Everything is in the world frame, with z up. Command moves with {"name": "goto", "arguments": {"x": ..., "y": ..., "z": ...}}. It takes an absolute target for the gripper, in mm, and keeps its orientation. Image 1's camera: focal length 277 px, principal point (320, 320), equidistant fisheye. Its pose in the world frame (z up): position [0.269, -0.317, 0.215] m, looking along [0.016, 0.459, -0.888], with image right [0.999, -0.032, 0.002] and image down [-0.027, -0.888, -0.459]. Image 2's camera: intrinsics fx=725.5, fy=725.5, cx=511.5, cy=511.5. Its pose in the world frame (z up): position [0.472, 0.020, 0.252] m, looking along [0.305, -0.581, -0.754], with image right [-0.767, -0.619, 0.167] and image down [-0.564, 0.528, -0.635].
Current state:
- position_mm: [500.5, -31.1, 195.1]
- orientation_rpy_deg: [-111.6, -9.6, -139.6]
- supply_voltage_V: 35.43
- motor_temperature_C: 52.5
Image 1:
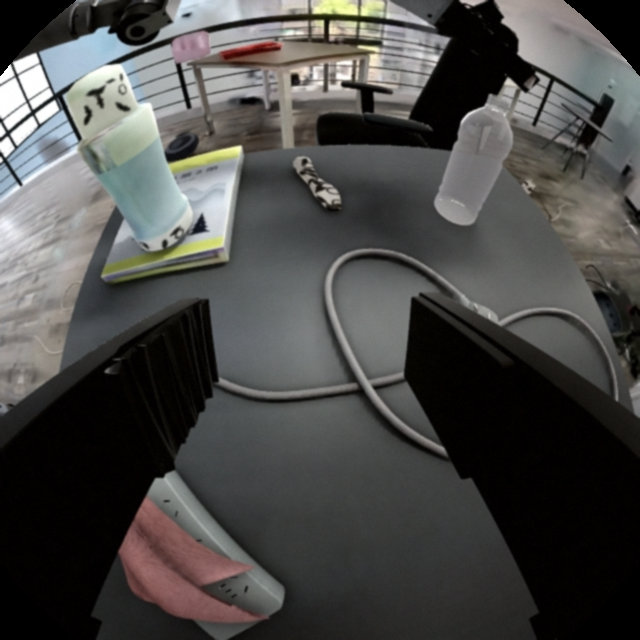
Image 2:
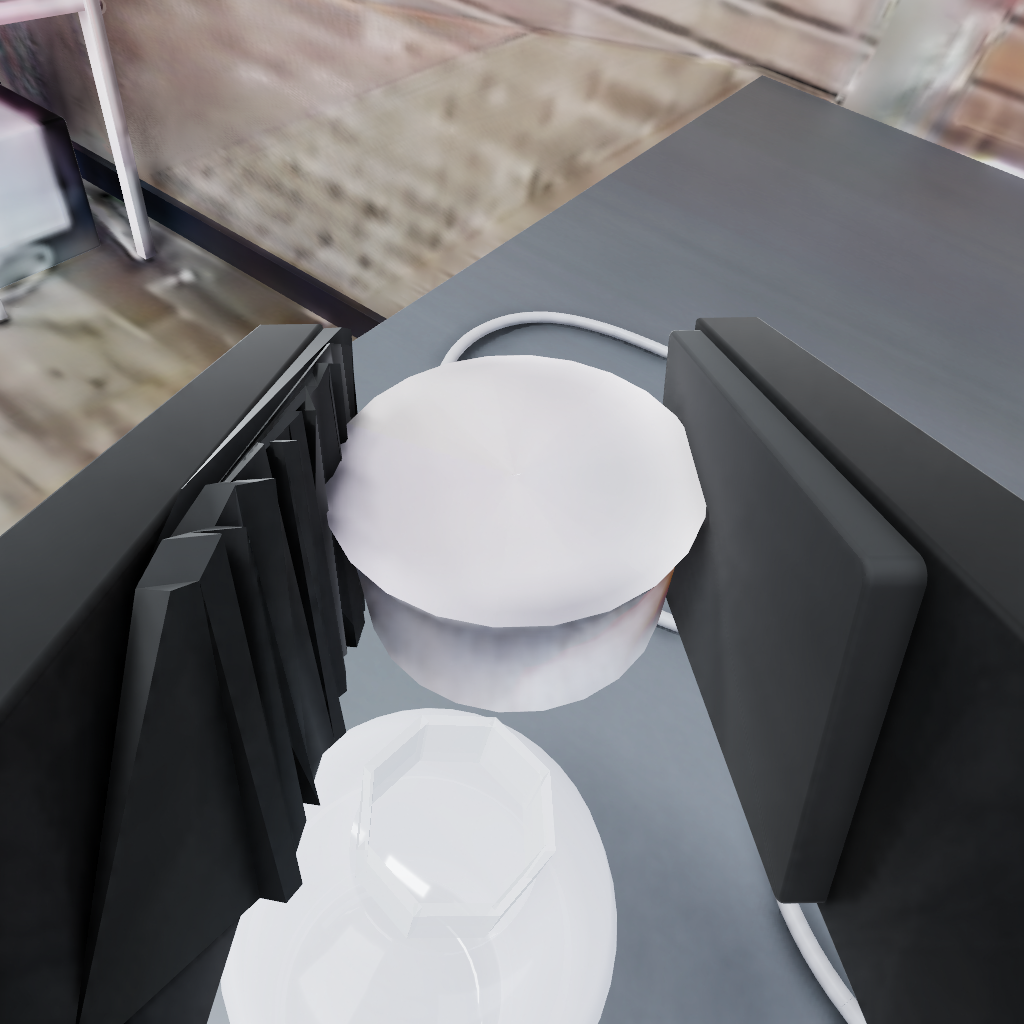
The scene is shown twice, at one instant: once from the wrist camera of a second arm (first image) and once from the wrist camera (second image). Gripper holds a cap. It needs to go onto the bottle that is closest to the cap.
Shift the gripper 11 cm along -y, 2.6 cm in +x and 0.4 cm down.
{"name": "goto", "arguments": {"x": 526.5, "y": -141.1, "z": 191.1}}
